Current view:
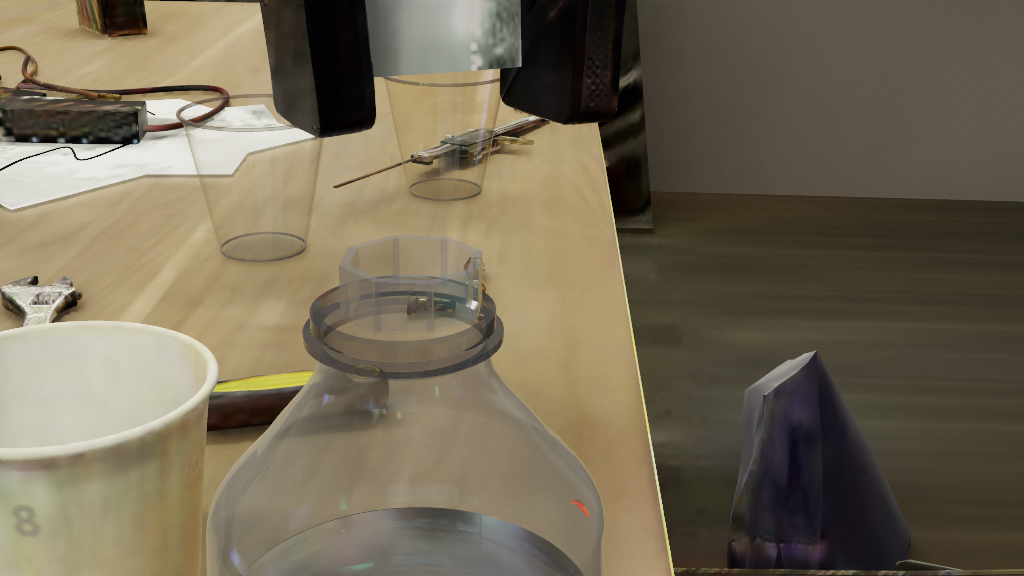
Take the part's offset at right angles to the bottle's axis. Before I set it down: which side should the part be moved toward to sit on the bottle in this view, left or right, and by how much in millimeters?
Left, 2.1 millimeters

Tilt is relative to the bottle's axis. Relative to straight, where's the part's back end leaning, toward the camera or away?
It's leaning away from the camera.

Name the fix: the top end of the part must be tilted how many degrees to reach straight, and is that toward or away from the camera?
11 degrees toward the camera

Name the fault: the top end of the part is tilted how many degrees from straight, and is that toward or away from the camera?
11 degrees away from the camera

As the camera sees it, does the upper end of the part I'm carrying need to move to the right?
Yes

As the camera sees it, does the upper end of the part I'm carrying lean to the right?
No

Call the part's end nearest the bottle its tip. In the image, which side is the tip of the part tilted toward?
Right

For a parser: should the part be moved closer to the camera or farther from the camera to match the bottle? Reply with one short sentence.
It should be moved farther from the camera.

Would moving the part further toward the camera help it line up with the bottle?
No

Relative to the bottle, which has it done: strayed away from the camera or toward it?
toward
